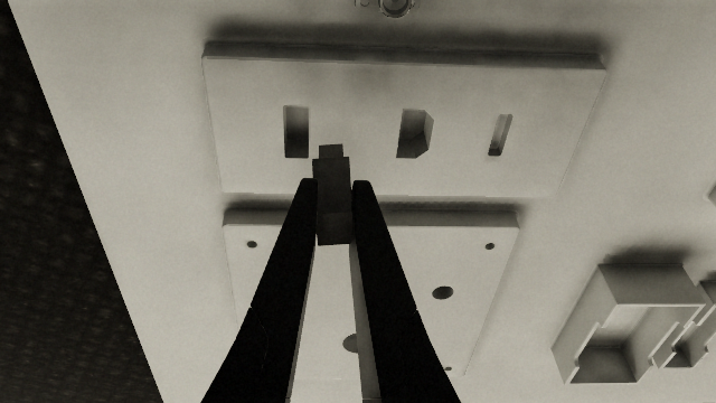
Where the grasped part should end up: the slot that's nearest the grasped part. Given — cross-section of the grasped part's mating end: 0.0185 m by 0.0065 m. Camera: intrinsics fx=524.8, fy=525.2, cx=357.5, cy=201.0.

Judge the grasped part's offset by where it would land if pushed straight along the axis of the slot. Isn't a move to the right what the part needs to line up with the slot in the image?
No

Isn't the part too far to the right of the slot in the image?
Yes

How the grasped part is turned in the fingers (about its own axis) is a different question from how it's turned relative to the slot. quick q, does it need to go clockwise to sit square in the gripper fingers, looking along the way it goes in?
yes

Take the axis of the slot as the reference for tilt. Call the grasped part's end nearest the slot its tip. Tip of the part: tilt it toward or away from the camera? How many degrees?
Toward, 7.8°

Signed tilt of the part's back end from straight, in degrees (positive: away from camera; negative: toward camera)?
-7.8°

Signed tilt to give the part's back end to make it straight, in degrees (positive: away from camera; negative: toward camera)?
+7.8°

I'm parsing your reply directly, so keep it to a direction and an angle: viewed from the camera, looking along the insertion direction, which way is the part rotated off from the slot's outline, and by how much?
counterclockwise 5.7°

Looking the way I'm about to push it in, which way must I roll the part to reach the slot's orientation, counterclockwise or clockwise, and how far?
Clockwise, 5.7°.

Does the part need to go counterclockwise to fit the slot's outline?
No
